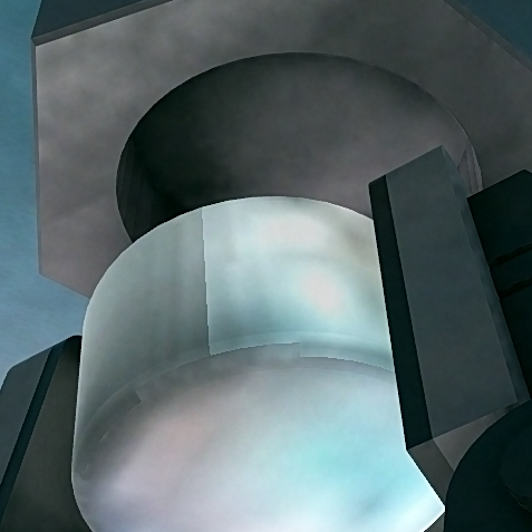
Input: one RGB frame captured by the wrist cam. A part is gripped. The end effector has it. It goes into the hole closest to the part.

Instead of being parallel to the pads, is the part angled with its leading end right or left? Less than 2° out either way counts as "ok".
ok

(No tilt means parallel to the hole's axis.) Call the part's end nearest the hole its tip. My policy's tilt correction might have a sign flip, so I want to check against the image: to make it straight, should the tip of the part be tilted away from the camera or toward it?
The tip should be tilted toward the camera.

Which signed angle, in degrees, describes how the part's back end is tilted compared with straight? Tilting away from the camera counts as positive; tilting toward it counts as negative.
-5°

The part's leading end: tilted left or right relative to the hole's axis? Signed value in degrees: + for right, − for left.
-7

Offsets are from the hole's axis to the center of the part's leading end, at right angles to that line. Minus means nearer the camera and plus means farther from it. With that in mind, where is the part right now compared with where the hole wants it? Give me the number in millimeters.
+2.8 mm

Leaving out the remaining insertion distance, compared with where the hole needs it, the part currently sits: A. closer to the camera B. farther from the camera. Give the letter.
B
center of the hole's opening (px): (299, 207)
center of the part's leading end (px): (259, 325)
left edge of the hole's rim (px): (115, 203)
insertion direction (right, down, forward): [0.00, -0.77, 0.64]
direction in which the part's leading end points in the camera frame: [-0.12, -0.71, 0.70]
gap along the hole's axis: 12.8 mm
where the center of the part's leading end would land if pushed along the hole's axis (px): (263, 227)
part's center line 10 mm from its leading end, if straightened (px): (256, 414)
